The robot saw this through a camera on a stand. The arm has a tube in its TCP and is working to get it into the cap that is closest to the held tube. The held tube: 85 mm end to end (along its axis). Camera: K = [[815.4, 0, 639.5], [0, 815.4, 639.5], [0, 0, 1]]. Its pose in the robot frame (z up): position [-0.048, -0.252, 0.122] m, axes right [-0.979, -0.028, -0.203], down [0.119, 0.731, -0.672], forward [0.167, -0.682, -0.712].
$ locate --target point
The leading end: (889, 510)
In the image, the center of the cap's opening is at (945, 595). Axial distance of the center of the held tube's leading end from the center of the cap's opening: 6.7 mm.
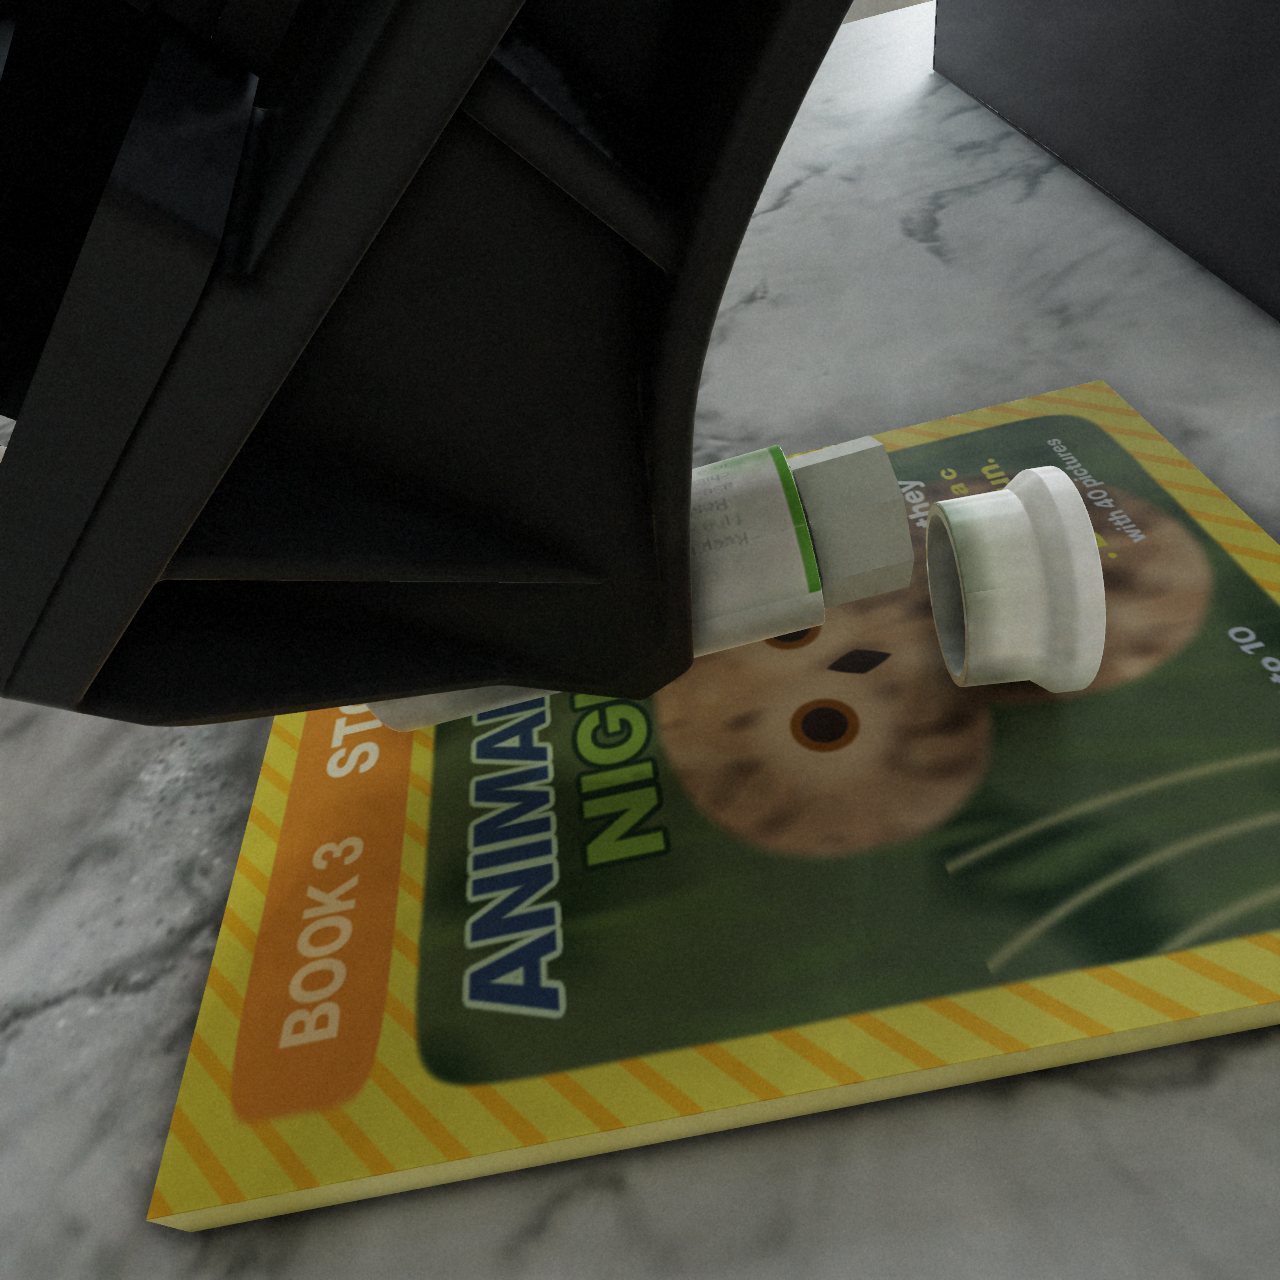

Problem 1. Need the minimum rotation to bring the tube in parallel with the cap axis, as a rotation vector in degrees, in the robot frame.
[0, -2, -7]
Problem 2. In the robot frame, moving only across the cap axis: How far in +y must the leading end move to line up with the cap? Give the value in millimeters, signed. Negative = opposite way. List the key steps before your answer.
Move down in the image ≈ 14.2 mm, along [-0.02, 0.68, -0.73]
Move away from the camera ≈ 2.0 mm, along [-0.02, -0.73, -0.68]
y: 14.2 × 0.68 + 2.0 × -0.73 = 8.2 mm
So: 8.2
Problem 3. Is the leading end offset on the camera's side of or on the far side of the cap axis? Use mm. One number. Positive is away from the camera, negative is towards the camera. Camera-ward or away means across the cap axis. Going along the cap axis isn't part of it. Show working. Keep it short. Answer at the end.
Leading end at (889, 510), cap at (945, 595)
Gap along the axis ≈ 6.7 mm
Pushed straight in, it lands at (935, 503)
Its miss has a component of 2.4 px towards the camera
Scale that way ≈ 1.2 px/mm
Offset = 2.4 / 1.2 = 2.0 mm
So: -2.0
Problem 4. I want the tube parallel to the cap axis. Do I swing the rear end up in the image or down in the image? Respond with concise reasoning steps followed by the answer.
Leading end at (889, 510)
20 mm back along its center line: (762, 545)
If it were straight, that would be at (759, 531)
The difference has a component of 14.2 px down in the image
At about 6.39 px/mm, that's 14.2 / 6.39 = 2.2 mm
Its rear end leans asin(2.2 / 20) = 6° that way, so its leading end points up in the image
So: Up
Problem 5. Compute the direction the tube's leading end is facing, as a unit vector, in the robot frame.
[-0.99, -0.12, 0.07]
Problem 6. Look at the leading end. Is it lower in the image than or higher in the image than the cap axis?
Higher
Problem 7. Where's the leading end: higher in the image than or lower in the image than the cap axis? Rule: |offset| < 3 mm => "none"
Higher
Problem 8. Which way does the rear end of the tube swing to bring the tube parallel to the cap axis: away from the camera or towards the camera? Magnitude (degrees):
Away, 4°
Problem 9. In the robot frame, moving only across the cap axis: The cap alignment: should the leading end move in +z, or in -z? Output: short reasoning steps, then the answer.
Move down in the image ≈ 14.2 mm, along [-0.02, 0.68, -0.73]
Move away from the camera ≈ 2.0 mm, along [-0.02, -0.73, -0.68]
z: 14.2 × -0.73 + 2.0 × -0.68 = -11.7 mm
So: -z
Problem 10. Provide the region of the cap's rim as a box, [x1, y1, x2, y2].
[927, 514, 965, 676]
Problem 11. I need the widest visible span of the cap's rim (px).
163 px
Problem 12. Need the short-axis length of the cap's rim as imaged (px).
30 px
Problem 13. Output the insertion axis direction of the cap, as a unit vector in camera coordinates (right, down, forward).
[0.97, -0.14, -0.19]
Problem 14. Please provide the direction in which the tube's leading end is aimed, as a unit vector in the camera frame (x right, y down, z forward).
[0.96, -0.25, -0.13]
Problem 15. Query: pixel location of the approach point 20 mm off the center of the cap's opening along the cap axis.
(814, 613)
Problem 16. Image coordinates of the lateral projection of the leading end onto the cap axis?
(900, 601)
